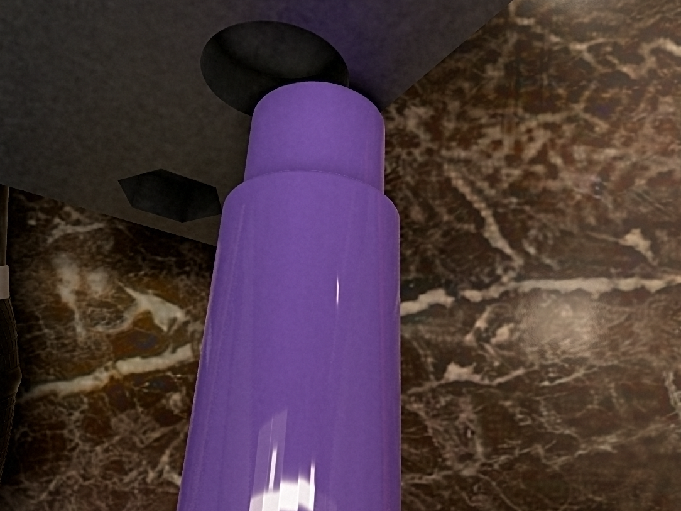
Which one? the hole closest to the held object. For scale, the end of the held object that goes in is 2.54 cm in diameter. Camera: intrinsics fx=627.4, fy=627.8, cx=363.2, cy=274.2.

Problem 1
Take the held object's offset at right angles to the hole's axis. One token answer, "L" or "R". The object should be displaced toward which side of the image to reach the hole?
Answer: L
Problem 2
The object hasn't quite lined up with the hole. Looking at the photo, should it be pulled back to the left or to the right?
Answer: It should be pulled back to the left.
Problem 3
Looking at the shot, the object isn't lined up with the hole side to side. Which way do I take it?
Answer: Left
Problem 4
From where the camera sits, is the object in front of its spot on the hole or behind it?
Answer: behind
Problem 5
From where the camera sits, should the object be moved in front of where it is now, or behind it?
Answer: in front
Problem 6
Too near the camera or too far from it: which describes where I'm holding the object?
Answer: Too far from it.
